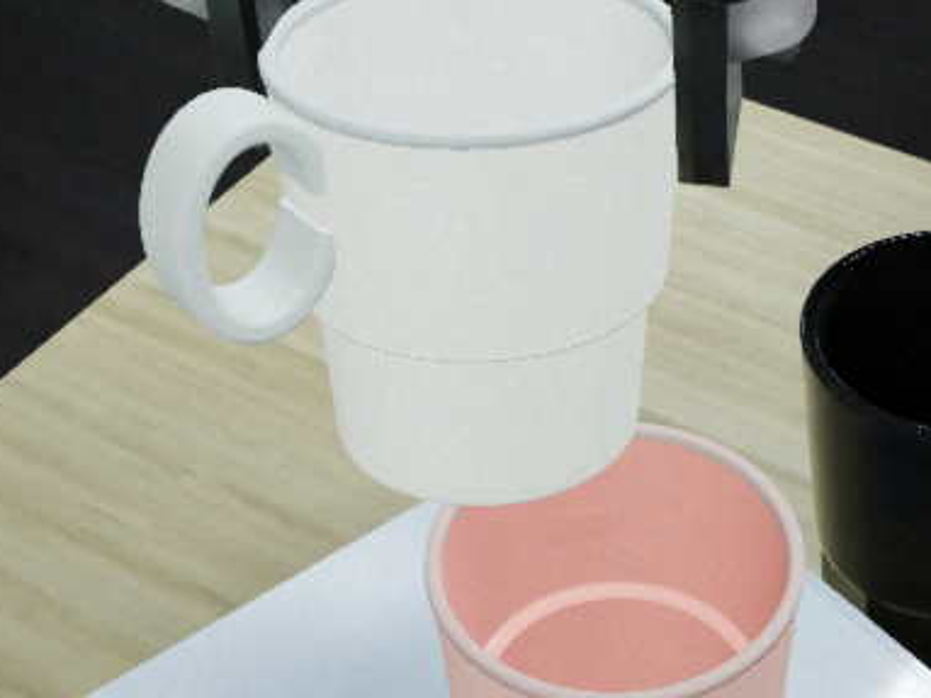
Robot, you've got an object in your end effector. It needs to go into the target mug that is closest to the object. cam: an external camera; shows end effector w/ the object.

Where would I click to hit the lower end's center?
(488, 424)
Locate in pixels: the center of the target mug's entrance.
(614, 552)
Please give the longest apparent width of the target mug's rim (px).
349 px
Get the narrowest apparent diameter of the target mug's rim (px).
258 px
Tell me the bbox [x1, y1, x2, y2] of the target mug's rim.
[440, 430, 788, 689]
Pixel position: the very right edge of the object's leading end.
(636, 419)
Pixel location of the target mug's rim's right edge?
(789, 543)
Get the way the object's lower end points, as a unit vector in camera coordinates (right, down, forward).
[0.02, 0.90, 0.44]
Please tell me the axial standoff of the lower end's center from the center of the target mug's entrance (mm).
27.5 mm
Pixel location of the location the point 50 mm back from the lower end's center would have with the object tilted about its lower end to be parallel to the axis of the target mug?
(471, 171)
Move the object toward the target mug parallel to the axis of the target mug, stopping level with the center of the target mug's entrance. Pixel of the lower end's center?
(496, 546)
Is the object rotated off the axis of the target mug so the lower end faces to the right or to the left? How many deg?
left, 1 degree
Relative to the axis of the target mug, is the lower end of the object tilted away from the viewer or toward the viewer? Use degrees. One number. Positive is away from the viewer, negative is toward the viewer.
-10
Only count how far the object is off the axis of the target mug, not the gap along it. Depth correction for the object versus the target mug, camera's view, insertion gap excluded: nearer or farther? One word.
nearer
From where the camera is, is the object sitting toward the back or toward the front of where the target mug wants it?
back
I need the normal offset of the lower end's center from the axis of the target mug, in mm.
19.4 mm
